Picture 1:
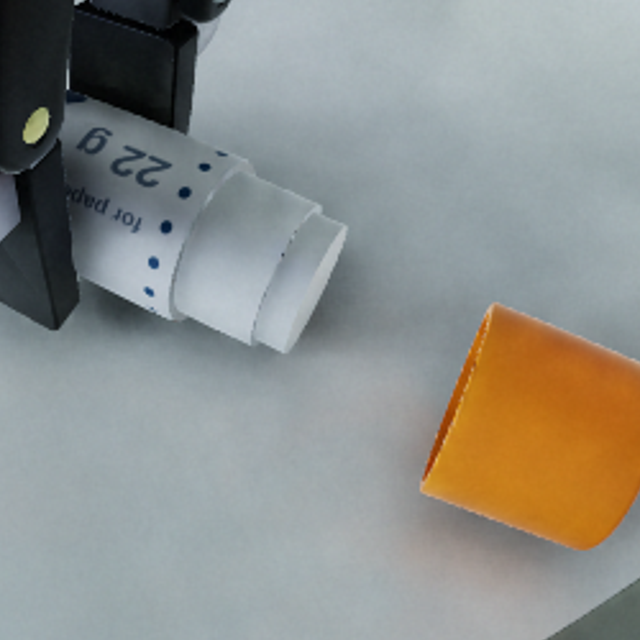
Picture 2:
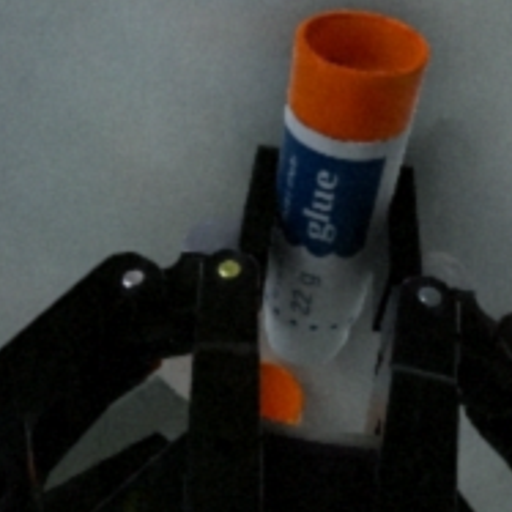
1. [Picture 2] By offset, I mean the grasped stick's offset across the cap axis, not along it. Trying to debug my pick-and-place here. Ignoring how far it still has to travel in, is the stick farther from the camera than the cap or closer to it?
Farther
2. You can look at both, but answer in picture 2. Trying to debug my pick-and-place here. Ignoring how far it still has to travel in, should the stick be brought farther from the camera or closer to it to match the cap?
Closer
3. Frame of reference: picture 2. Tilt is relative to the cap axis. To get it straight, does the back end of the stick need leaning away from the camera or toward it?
Away from the camera
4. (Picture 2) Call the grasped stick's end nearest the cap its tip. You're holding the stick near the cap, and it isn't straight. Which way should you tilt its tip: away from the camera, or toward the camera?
toward
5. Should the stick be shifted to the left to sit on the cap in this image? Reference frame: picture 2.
Yes
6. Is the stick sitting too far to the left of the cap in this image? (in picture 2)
No
